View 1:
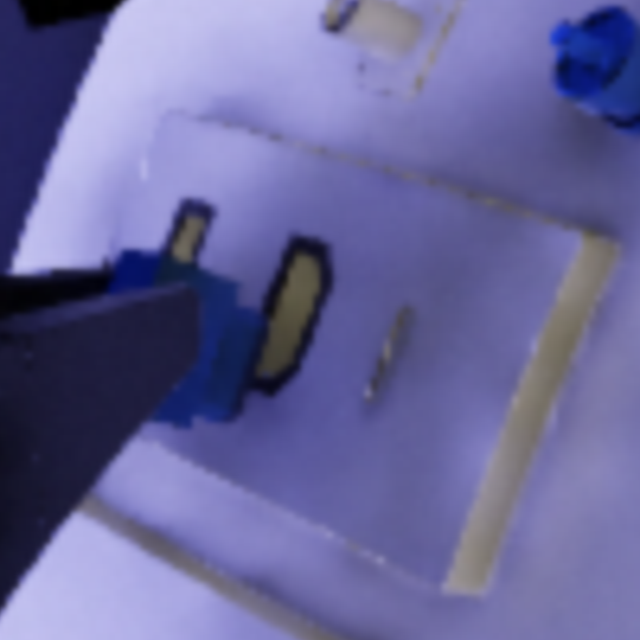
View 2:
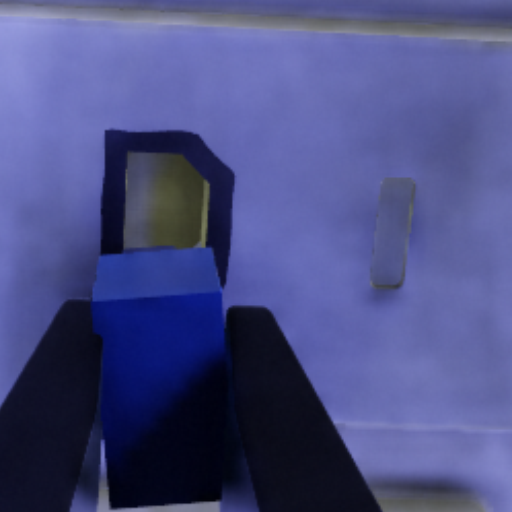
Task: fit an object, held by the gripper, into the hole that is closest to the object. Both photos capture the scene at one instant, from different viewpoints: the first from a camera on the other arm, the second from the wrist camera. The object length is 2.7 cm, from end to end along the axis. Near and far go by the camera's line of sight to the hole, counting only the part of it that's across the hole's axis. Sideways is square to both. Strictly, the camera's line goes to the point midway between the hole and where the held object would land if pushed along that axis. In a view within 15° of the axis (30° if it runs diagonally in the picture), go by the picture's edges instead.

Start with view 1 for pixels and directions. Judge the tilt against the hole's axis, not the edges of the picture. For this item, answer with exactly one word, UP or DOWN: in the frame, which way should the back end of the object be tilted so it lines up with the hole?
DOWN
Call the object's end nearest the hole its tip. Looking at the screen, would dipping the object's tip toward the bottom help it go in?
No
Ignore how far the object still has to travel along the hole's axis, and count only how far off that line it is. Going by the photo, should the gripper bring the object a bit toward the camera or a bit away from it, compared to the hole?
A bit toward the camera, 0.9 mm.
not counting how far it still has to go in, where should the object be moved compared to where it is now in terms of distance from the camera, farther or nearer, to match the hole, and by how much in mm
nearer, 0.9 mm
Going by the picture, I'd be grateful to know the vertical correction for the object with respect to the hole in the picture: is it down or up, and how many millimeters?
Up, 8.7 mm
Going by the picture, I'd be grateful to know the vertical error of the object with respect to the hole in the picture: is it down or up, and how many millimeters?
Down, 8.7 mm
